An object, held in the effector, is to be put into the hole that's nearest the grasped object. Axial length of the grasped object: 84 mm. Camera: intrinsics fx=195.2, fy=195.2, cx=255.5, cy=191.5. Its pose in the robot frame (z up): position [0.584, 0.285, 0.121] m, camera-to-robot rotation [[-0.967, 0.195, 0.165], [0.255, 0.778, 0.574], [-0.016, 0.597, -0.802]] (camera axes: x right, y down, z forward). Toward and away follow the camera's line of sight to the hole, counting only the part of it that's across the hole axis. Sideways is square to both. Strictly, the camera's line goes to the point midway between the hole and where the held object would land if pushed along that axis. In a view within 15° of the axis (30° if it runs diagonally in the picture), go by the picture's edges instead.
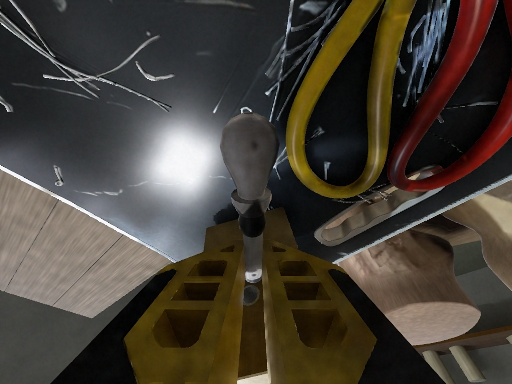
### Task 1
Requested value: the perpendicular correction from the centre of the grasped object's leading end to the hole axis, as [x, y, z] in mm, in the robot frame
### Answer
[5.8, 0.0, 2.0]
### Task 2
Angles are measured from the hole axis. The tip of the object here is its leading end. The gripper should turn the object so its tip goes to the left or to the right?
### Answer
So the tip goes to the right.
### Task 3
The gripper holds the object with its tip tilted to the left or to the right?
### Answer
The tip is tilted to the left.
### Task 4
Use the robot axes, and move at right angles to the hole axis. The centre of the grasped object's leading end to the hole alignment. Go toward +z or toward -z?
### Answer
+z
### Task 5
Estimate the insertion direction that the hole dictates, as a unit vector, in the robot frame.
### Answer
[0.00, 1.00, 0.00]
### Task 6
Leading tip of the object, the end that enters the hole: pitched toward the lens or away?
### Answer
Away
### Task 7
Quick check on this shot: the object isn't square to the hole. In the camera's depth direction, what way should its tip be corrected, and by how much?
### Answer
Toward the camera, 7°
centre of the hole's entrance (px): x=249, y=294
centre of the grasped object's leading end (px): x=254, y=279
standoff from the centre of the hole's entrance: 11.6 mm
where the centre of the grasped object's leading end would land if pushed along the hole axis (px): x=259, y=290
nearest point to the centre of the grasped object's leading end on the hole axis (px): x=243, y=284
